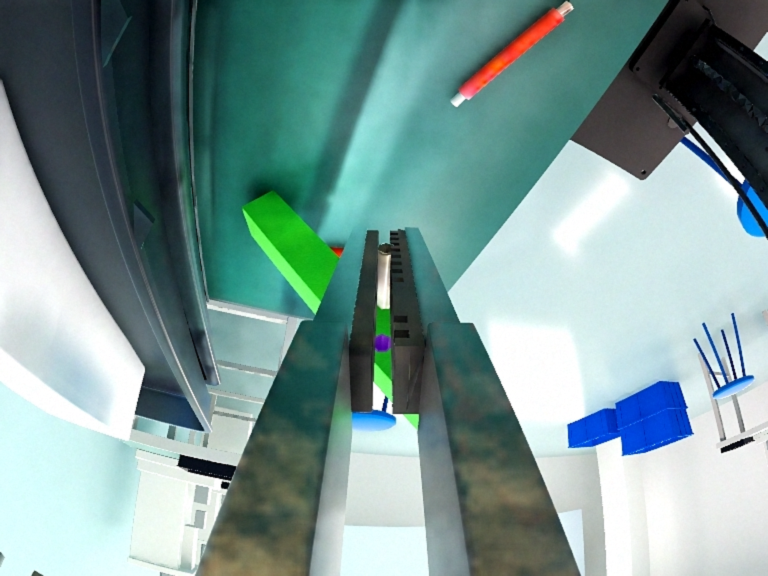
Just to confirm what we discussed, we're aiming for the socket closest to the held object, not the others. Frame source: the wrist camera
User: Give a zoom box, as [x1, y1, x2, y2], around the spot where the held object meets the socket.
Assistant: [290, 220, 470, 400]
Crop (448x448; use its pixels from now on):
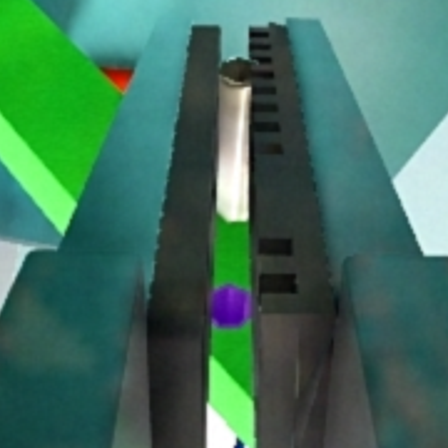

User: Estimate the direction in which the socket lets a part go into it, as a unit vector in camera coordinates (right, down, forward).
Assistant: [-0.02, 0.57, 0.82]

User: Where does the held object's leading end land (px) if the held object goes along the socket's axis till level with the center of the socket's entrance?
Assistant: (233, 272)

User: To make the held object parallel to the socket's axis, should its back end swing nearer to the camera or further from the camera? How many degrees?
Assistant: 3° nearer

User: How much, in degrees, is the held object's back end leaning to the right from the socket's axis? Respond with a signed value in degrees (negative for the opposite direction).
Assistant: 0

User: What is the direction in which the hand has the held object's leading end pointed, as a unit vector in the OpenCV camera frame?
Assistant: [-0.01, 0.61, 0.79]

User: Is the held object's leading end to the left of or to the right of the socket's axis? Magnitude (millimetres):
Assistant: 0.5 mm right

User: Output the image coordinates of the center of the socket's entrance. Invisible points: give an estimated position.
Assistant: (228, 306)

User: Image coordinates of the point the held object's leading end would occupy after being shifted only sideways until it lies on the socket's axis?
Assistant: (230, 244)

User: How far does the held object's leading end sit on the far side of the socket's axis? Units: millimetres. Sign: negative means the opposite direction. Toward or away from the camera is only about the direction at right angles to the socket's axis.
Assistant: +4.7

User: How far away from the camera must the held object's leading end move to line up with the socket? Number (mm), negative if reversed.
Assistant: -4.7

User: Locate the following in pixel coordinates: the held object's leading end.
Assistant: (235, 207)

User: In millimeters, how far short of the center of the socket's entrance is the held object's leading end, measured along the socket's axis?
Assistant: 14.5 mm
